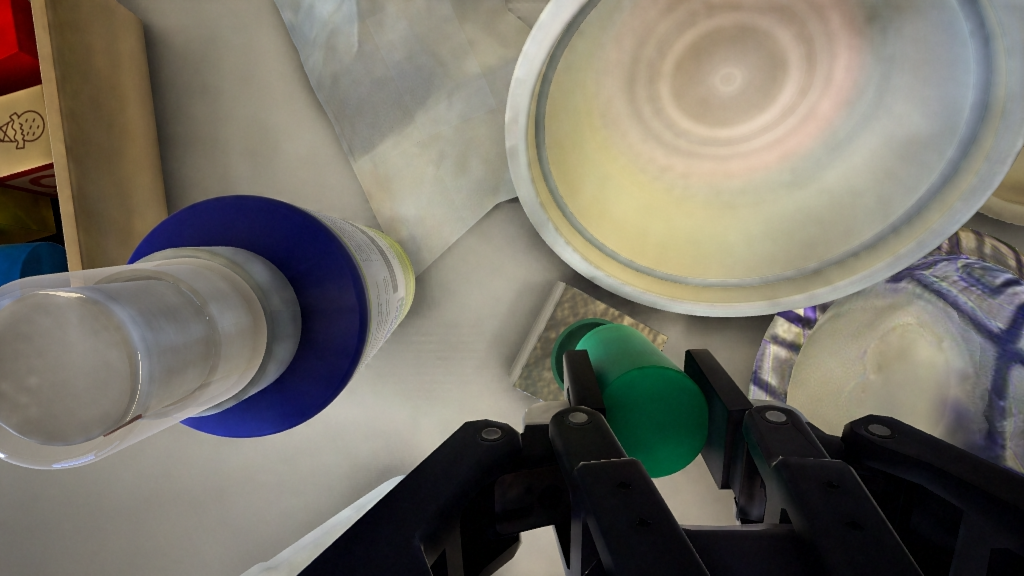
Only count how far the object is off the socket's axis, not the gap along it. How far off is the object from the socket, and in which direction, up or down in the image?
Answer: 4.6 mm up

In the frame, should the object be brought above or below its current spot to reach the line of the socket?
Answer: Below

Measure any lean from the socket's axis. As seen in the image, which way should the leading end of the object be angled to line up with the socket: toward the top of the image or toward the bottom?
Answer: bottom

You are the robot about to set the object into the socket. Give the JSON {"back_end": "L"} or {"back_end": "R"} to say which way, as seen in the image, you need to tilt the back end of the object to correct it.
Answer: {"back_end": "R"}

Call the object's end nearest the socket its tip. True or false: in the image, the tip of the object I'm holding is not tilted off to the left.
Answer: True

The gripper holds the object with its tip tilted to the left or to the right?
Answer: The tip is tilted to the right.
